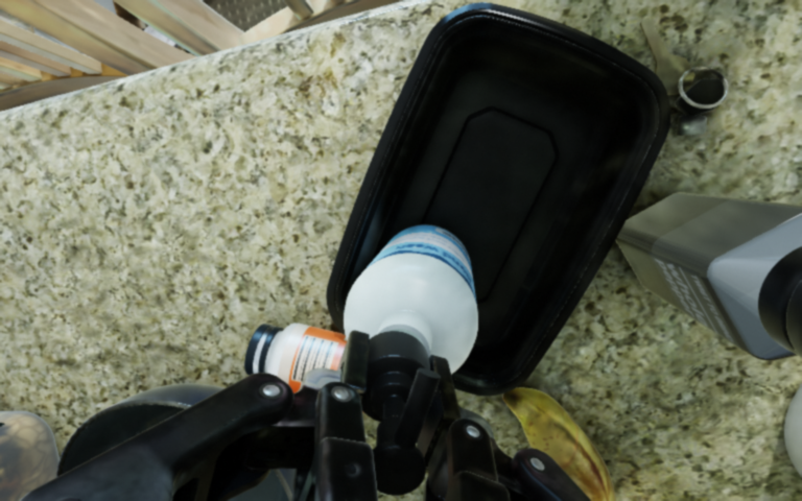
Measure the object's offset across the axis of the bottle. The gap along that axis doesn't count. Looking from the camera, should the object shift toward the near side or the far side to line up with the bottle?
Near side
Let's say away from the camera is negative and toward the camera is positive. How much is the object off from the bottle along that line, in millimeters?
-0.8 mm
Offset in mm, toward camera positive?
-0.8 mm
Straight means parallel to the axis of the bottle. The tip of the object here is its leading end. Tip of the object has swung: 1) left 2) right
1
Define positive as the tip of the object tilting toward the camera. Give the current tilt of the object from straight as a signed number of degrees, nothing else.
3.1
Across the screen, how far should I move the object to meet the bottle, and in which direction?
1.6 mm to the right
